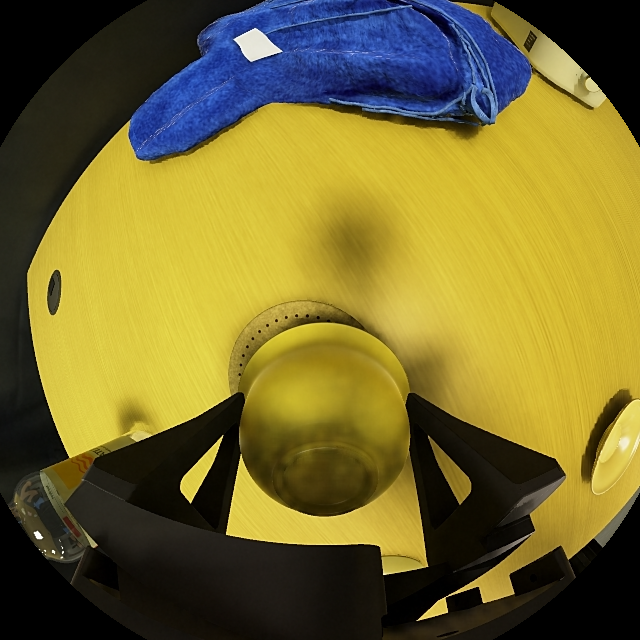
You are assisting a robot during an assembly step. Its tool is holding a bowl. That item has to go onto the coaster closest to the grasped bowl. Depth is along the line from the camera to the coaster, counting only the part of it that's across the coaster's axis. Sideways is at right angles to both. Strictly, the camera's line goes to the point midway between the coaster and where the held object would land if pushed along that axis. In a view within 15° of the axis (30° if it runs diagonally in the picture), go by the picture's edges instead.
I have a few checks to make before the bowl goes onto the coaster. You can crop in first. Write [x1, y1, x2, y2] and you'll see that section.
[190, 230, 580, 620]
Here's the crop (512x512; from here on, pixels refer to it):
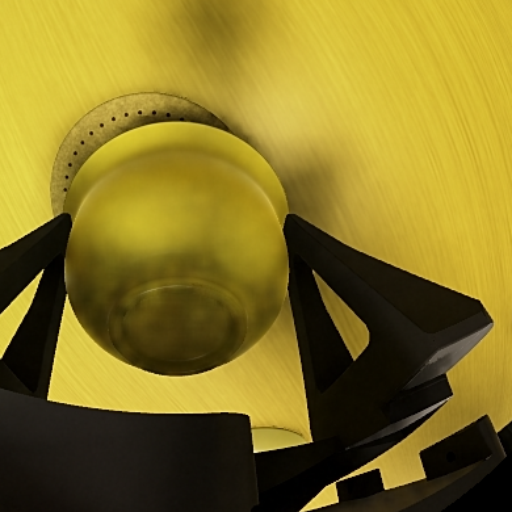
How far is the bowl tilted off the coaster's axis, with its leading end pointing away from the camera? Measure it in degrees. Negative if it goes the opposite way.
-1
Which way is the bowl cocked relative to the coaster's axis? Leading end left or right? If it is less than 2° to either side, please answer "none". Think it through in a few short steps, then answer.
Leading end at (176, 235)
50 mm back along its center line: (175, 318)
If it were straight, that would be at (148, 300)
The difference has a component of 33.5 px right
At about 3.88 px/mm, that's 33.5 / 3.88 = 8.6 mm
Its back end leans asin(8.6 / 50) = 10° that way, so its leading end points left
Answer: left
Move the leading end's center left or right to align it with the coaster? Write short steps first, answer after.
Leading end at (176, 235), coaster at (146, 202)
Gap along the axis ≈ 13.8 mm
Pushed straight on, it lands at (180, 225)
Its miss has a component of 41.0 px right
Scale that way ≈ 2.32 px/mm
Offset = 41.0 / 2.32 = 17.7 mm
Answer: left
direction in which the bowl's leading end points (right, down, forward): [0.02, -0.10, 0.99]
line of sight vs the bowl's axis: 26°
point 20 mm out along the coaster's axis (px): (134, 214)
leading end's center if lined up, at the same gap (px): (138, 210)
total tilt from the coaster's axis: 10°
